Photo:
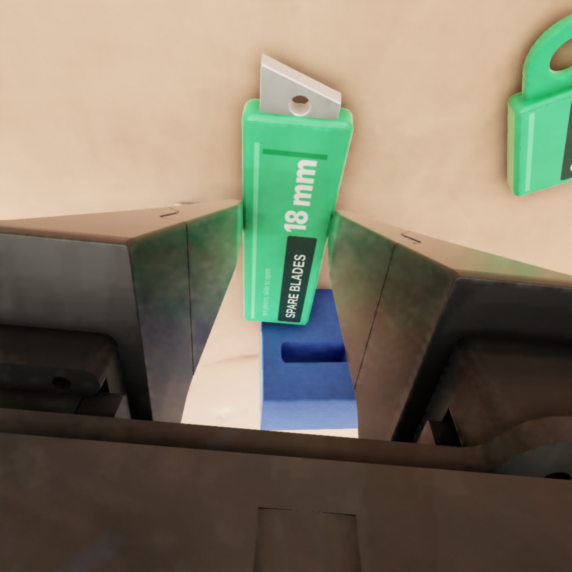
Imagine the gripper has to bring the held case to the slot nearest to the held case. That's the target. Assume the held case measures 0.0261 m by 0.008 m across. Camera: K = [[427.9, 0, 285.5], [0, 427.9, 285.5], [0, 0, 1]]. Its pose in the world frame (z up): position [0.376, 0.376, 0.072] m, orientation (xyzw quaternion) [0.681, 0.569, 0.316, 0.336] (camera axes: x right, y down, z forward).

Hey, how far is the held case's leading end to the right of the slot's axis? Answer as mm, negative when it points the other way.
-18.0

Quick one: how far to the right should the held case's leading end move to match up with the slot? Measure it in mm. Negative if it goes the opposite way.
+18.0

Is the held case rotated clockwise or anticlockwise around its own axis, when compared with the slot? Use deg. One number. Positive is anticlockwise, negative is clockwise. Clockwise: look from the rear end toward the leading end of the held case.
-5.6

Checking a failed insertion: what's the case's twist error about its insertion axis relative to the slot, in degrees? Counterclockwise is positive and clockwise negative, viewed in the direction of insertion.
-5.6°

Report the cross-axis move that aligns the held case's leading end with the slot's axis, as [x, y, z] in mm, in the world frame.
[3.4, 14.5, 15.7]

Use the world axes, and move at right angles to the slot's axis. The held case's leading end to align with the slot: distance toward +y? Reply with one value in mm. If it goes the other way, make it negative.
+14.5

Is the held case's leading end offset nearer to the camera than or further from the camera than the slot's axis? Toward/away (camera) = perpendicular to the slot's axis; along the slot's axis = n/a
Further

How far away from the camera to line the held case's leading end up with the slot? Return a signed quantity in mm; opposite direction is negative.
-11.9

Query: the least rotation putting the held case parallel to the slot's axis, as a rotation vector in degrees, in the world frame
[0, 0, 0]

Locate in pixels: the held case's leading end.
x=276, y=316

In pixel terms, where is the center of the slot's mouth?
x=315, y=352

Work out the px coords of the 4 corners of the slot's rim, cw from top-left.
x=280, y=342, x=347, y=341, x=350, y=361, x=281, y=362

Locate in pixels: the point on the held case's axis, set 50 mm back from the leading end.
x=285, y=233

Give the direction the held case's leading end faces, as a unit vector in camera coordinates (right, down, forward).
[-0.08, 0.57, 0.82]

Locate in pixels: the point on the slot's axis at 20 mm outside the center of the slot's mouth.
x=322, y=326

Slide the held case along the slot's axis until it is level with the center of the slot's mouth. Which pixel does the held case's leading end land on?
x=275, y=317
